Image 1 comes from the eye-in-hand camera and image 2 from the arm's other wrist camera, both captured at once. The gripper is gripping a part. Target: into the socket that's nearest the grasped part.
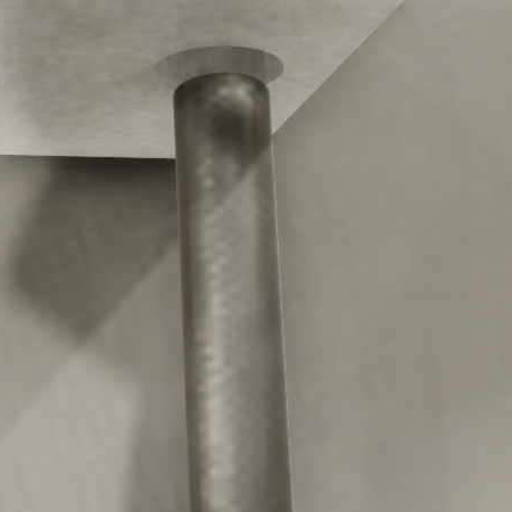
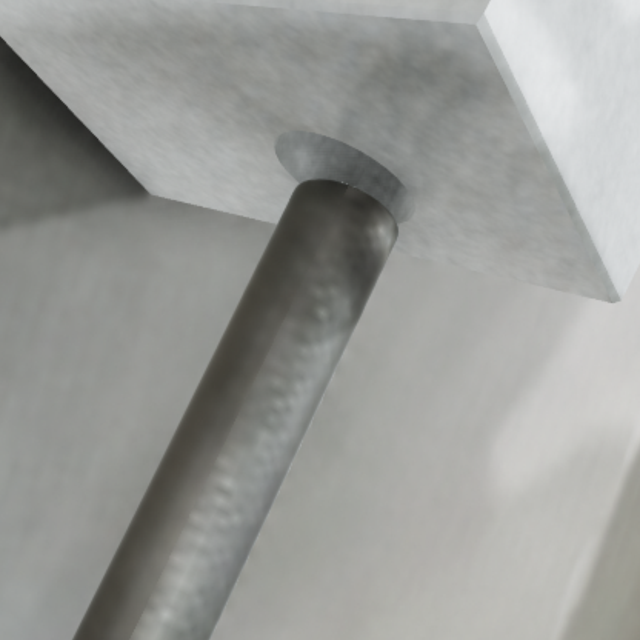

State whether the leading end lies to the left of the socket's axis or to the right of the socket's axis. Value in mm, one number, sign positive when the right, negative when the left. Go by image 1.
+0.3

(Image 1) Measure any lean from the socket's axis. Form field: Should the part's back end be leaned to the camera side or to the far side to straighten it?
The back end should be leaned 5° to the far side.

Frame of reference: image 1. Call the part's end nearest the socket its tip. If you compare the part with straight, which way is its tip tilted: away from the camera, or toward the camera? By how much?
Away from the camera, 5 degrees

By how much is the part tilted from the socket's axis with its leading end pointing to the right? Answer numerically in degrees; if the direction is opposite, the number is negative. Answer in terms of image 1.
0

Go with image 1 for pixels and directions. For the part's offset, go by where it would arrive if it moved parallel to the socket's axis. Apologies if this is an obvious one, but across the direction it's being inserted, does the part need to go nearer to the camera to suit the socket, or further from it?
further

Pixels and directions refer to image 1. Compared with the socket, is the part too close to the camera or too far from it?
Too close
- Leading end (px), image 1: (220, 89)
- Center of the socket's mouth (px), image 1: (217, 71)
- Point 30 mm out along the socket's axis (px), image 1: (229, 328)
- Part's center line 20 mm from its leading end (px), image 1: (229, 262)
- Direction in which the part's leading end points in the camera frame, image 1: [-0.05, -0.99, 0.16]
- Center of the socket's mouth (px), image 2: (343, 179)
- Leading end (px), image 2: (348, 207)
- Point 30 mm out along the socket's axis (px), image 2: (196, 444)
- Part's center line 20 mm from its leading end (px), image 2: (261, 389)
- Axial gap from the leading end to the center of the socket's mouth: 3.1 mm
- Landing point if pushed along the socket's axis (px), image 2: (363, 180)
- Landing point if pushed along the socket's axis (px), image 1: (219, 63)

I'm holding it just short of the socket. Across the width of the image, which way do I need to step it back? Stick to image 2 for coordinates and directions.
To the left.

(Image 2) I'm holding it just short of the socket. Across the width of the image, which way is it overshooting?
To the right.
